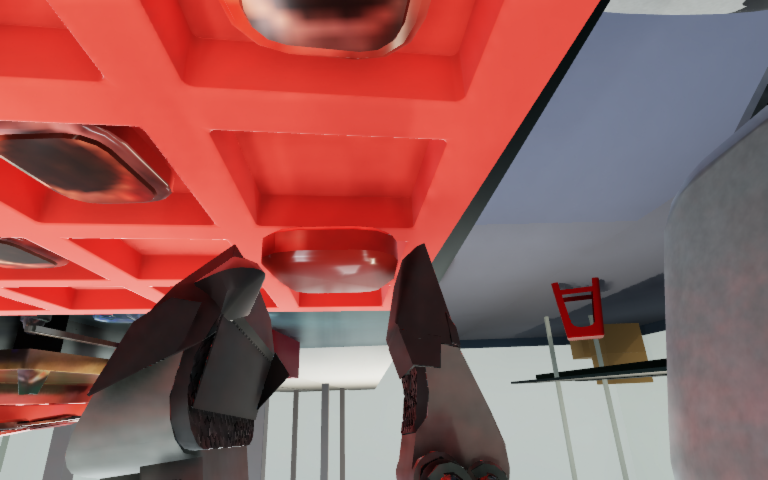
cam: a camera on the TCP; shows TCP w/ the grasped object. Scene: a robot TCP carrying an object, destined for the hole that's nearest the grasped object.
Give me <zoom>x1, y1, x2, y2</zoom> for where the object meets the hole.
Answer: <zoom>150, 0, 560, 410</zoom>
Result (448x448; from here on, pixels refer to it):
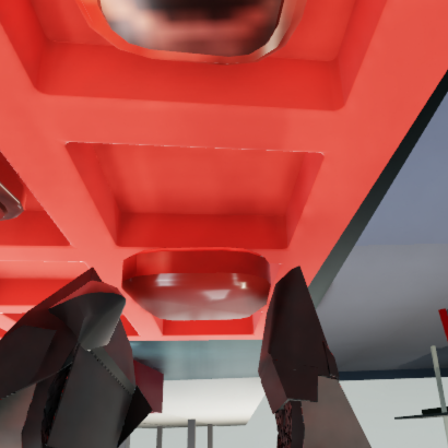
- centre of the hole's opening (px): [202, 209]
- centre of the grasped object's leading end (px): [200, 269]
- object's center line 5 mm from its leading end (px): [200, 288]
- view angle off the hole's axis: 63 degrees
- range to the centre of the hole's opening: 11.4 cm
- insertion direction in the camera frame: [-0.04, -0.93, 0.35]
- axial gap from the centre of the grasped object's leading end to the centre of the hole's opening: 15 mm
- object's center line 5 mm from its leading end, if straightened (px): [200, 288]
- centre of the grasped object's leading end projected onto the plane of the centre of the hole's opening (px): [201, 214]

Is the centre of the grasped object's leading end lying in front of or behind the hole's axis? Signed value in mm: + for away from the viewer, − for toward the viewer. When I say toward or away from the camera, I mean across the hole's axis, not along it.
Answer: 3

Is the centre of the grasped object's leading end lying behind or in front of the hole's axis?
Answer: behind

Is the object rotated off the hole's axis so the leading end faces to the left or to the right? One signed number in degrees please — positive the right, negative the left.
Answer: 0

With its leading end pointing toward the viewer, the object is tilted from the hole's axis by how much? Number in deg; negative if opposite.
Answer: 3

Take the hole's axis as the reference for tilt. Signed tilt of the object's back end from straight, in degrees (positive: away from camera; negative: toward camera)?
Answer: +3°
